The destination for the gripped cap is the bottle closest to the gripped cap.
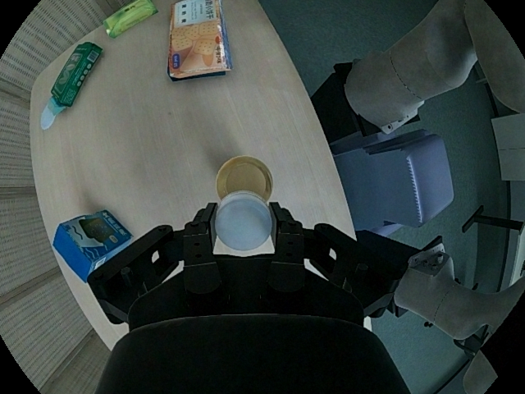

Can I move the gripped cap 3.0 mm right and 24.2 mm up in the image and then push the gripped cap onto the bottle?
No. Swing the gripped cap's rear end 14° up in the image, pivoting on its leading end. Then make that move, and guide it straight on.
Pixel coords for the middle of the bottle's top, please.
[245, 184]
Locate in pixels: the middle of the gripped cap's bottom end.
[243, 215]
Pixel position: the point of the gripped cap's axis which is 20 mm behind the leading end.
[243, 227]
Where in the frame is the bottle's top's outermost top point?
[245, 164]
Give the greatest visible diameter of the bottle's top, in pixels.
40 px
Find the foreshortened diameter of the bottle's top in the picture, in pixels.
40 px
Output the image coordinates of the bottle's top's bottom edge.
[245, 204]
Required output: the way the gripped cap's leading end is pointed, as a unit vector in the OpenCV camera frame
[-0.10, -0.30, 0.95]
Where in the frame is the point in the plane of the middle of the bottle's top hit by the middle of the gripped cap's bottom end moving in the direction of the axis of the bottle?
[242, 211]
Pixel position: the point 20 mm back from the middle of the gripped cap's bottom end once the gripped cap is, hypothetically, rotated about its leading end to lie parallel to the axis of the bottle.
[243, 220]
